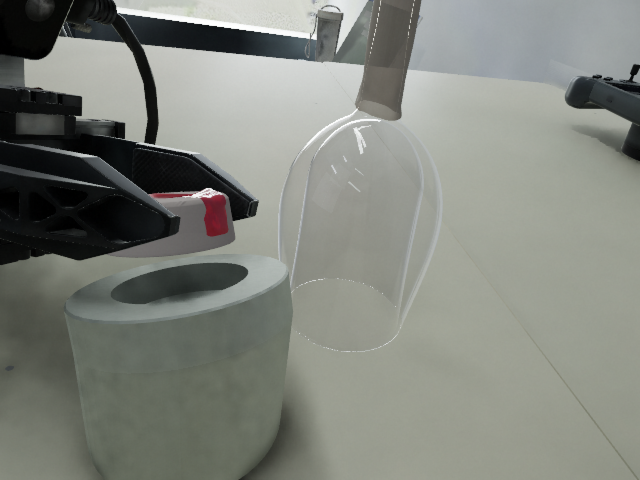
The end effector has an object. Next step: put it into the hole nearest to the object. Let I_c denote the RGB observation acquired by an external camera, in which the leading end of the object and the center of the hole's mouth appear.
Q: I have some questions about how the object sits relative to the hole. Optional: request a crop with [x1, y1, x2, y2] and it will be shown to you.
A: [80, 150, 320, 390]
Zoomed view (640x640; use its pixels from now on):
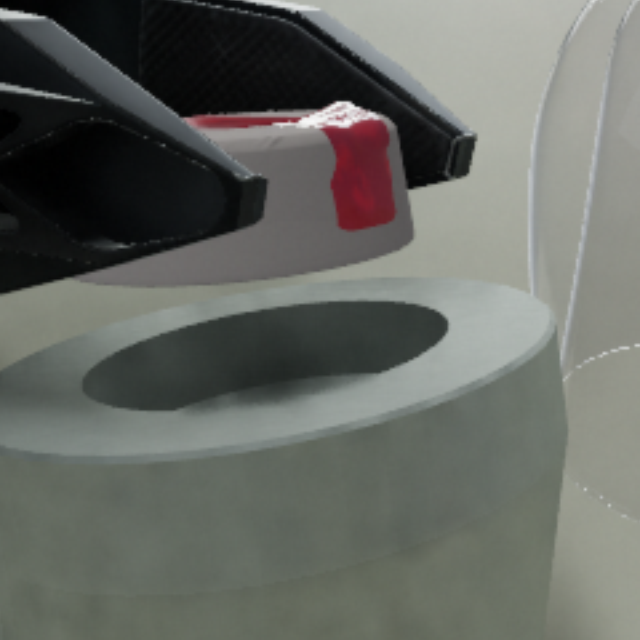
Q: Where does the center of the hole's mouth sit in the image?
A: (270, 349)
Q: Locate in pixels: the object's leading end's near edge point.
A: (246, 282)
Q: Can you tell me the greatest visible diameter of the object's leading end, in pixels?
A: 356 px
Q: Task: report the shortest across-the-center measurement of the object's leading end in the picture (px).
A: 58 px
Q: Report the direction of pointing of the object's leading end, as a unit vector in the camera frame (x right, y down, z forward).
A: [0.04, 0.98, 0.18]
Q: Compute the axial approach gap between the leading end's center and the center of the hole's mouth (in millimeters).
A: 10.8 mm
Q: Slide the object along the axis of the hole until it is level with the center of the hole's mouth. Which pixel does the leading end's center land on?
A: (256, 338)
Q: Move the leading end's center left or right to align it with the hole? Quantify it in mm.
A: right, 1.4 mm
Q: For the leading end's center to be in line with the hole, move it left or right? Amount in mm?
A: right, 1.4 mm
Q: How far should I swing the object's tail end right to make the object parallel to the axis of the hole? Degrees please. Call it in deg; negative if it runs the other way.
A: -3
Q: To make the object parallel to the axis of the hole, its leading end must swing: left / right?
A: right
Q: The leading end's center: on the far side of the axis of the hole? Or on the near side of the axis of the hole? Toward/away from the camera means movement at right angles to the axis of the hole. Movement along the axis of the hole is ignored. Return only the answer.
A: far side
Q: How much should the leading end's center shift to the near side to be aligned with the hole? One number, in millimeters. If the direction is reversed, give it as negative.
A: +6.0
